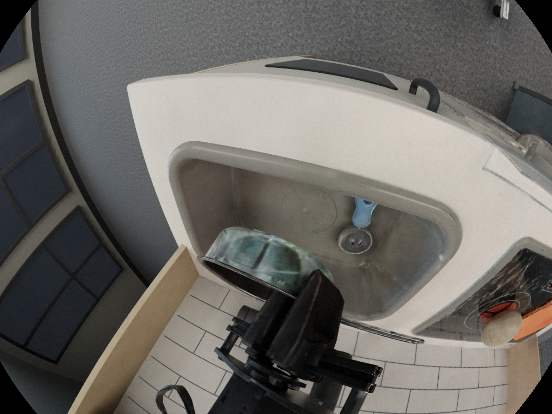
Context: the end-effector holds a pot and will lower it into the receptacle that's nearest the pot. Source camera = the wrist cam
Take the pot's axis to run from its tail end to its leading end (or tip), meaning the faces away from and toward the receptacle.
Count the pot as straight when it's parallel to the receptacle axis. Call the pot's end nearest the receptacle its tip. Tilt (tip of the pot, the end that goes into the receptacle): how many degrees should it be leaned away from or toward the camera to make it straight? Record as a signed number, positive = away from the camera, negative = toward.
16°

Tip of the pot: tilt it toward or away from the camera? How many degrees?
Away, 16°

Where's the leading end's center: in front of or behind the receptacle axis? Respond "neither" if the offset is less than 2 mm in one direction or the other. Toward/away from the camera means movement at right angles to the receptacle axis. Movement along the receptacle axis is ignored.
In front

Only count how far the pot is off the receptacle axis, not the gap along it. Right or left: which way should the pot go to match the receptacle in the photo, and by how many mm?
Right, 11 mm

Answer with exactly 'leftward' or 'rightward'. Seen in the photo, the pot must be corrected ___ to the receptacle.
rightward
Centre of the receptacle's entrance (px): (291, 259)
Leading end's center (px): (276, 258)
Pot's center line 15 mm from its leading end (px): (268, 276)
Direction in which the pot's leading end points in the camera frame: [0.41, -0.78, 0.48]
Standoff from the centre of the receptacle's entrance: 20 mm
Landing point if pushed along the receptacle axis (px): (285, 239)
